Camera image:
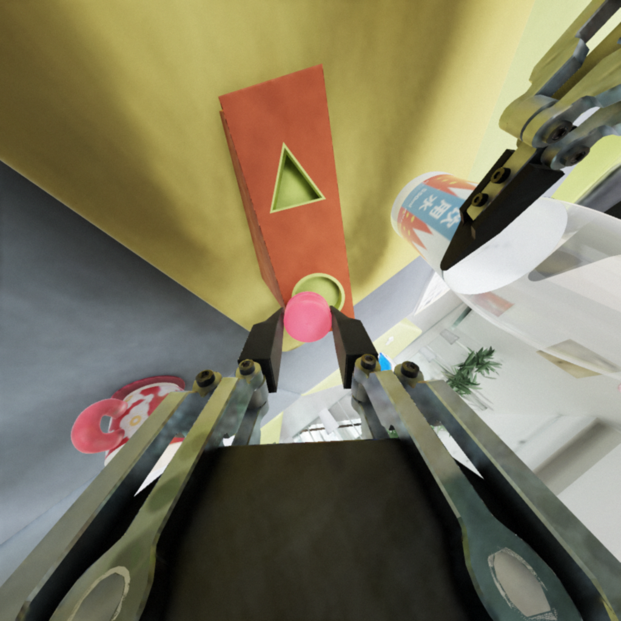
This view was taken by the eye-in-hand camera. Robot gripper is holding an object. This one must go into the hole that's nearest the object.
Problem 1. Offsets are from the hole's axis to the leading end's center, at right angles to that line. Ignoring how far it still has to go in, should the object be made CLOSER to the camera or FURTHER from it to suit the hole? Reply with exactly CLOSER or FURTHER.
CLOSER

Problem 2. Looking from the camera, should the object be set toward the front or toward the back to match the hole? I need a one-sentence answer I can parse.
It should be set toward the front.

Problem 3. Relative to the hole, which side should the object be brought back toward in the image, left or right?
Right

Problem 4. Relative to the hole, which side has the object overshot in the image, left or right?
Left
